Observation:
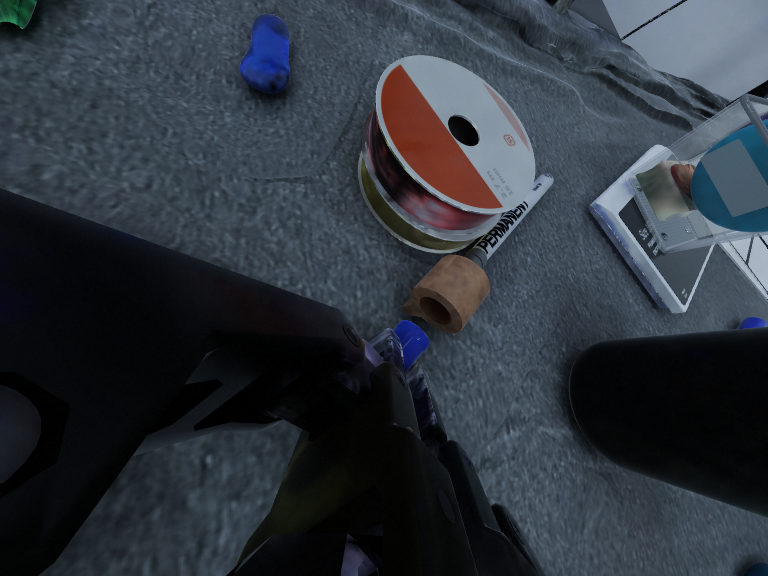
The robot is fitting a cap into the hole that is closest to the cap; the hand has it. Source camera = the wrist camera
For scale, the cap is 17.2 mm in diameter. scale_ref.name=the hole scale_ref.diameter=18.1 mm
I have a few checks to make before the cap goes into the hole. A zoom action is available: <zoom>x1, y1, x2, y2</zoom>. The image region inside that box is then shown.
<zoom>380, 260, 480, 360</zoom>
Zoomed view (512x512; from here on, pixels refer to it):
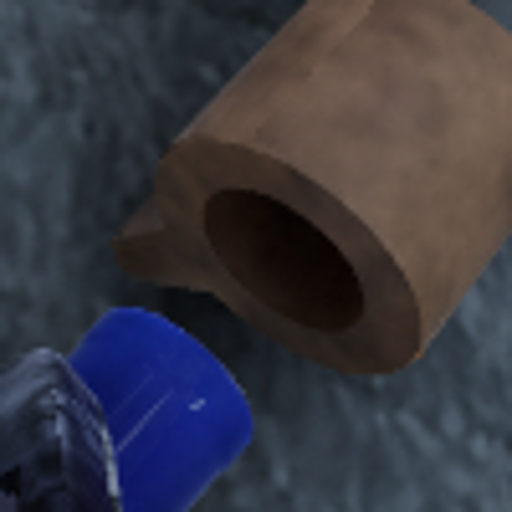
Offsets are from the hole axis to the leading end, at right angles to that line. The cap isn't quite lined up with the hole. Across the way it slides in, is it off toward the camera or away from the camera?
away
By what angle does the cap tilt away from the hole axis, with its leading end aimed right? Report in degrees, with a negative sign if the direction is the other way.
+1
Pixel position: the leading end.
(180, 372)
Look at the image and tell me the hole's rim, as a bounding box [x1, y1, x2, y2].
[201, 188, 364, 331]
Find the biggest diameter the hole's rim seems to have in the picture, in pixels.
196
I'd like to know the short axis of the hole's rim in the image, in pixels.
93
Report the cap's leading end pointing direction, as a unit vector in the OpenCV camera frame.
[0.66, -0.62, 0.42]
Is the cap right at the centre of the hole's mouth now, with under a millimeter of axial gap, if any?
no
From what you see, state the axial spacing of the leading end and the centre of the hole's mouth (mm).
14.5
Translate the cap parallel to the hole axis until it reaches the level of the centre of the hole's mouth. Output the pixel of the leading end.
(271, 265)
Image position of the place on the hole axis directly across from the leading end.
(188, 369)
